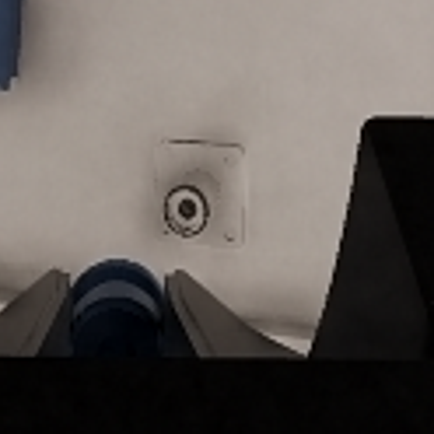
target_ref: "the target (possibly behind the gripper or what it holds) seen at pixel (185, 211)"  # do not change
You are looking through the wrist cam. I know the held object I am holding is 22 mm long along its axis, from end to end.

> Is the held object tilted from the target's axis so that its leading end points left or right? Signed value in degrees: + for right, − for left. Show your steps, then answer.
Leading end at [116, 321]
10 mm back along its center line: [115, 347]
If it were straight, that would be at [98, 347]
The difference has a component of 17.2 px right
At about 7.97 px/mm, that's 17.2 / 7.97 = 2.2 mm
Its rear end leans asin(2.2 / 10) = 13° that way, so its leading end points left
So: -13
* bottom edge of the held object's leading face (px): [116, 387]
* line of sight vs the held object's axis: 15°
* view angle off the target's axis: 15°
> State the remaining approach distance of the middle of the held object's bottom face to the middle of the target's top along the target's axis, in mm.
Can't tell exactly when looking along the axis: probably 59 to 84 mm. A look from the side would settle it.
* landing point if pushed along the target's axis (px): [195, 213]
